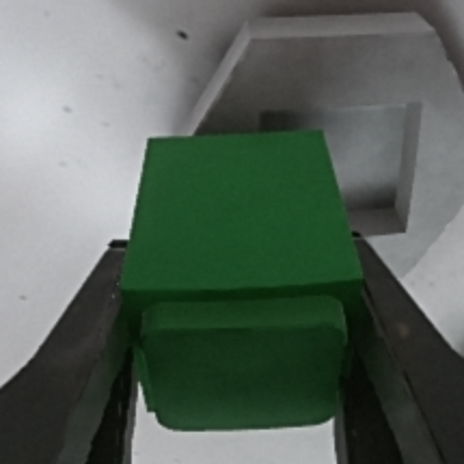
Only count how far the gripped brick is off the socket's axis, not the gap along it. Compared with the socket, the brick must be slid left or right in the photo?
Right
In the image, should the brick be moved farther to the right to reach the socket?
Yes
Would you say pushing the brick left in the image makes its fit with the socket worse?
Yes
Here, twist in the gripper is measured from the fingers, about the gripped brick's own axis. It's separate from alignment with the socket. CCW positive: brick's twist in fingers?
+2.3°
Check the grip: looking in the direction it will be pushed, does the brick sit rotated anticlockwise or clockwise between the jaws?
It sits rotated anticlockwise between the jaws.
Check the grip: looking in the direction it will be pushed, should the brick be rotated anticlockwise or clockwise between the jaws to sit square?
It should be rotated clockwise between the jaws.
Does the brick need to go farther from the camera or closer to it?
Farther from the camera, by 5.2 mm.
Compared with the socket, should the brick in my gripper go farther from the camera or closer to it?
It should go farther from the camera.
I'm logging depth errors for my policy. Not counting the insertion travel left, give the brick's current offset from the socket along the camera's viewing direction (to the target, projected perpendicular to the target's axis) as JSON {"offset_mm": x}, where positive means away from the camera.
{"offset_mm": -5.2}
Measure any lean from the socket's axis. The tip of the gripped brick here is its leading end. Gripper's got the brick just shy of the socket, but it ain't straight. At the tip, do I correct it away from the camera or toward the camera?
Away
